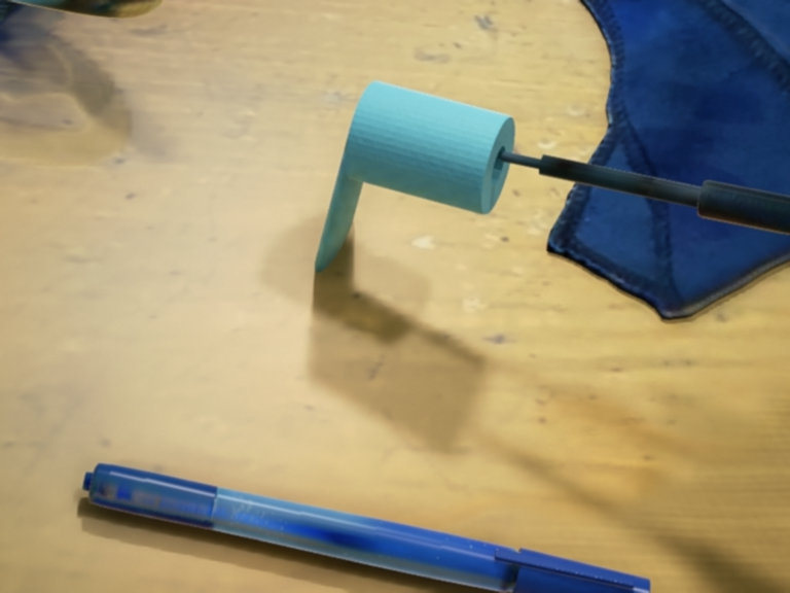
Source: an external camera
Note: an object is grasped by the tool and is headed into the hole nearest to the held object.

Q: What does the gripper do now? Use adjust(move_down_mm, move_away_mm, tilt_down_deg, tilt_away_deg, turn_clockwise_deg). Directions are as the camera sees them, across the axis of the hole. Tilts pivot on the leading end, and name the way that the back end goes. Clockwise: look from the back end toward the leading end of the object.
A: adjust(2.3, 4.9, 3, 0, 0)
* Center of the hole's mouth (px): [498, 165]
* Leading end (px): [502, 156]
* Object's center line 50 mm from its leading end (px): [719, 199]
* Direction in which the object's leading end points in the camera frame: [-0.95, -0.20, 0.25]
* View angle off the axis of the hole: 77 degrees
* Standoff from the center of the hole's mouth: 1.5 mm
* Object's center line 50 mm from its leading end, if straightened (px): [716, 213]
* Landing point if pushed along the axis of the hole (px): [496, 154]
